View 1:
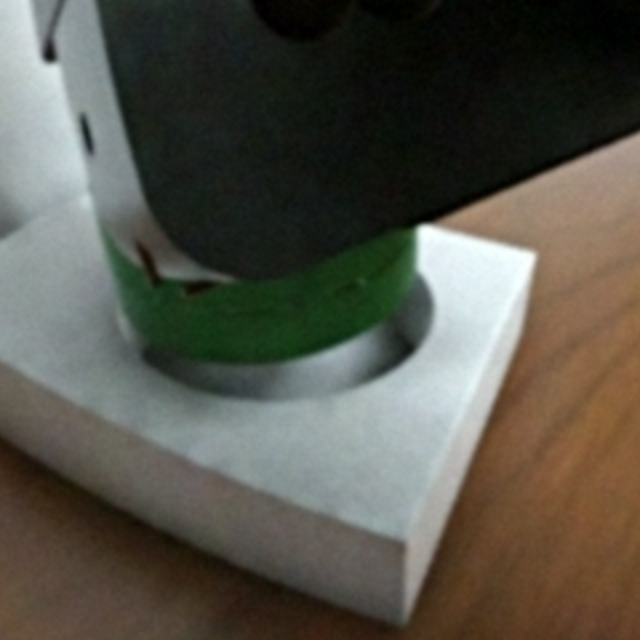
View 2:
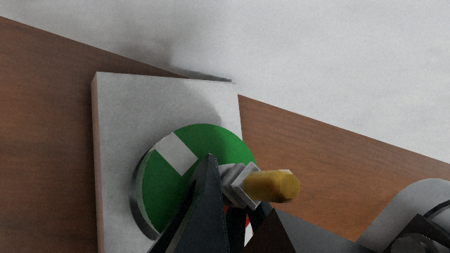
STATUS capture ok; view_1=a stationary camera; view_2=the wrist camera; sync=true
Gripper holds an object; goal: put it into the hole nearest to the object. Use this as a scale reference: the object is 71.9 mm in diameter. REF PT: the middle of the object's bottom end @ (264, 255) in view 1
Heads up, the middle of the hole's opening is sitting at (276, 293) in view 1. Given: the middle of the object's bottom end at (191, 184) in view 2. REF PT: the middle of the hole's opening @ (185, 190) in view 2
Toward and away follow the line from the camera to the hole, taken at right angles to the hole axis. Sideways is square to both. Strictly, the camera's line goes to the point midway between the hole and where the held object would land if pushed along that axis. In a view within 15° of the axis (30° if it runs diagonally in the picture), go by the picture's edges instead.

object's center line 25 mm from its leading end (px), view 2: (204, 184)
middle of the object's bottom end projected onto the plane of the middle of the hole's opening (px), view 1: (265, 286)
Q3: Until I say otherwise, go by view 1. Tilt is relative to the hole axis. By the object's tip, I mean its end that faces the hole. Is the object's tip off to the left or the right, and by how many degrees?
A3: The right, 5°
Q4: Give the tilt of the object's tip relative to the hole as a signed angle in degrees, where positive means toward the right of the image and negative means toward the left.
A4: +5°
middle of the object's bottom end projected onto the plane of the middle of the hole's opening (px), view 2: (186, 184)
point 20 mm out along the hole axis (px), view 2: (198, 191)
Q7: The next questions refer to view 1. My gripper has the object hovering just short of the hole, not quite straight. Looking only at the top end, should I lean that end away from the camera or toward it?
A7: Away from the camera.
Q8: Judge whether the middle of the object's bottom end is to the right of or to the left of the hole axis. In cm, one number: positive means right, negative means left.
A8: -0.3
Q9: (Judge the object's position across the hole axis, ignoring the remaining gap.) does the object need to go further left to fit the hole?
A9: no
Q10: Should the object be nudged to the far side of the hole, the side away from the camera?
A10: No
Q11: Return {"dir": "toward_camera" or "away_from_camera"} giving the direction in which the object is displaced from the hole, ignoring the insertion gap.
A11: {"dir": "away_from_camera"}
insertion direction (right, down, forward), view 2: [-0.53, 0.15, 0.83]
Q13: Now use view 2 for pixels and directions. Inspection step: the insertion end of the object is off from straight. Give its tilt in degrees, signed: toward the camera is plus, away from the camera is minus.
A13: -8°
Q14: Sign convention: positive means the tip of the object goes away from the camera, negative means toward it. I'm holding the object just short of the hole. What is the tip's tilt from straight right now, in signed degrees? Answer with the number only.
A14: 8
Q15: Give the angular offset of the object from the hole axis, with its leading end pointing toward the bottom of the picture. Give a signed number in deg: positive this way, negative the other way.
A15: 0
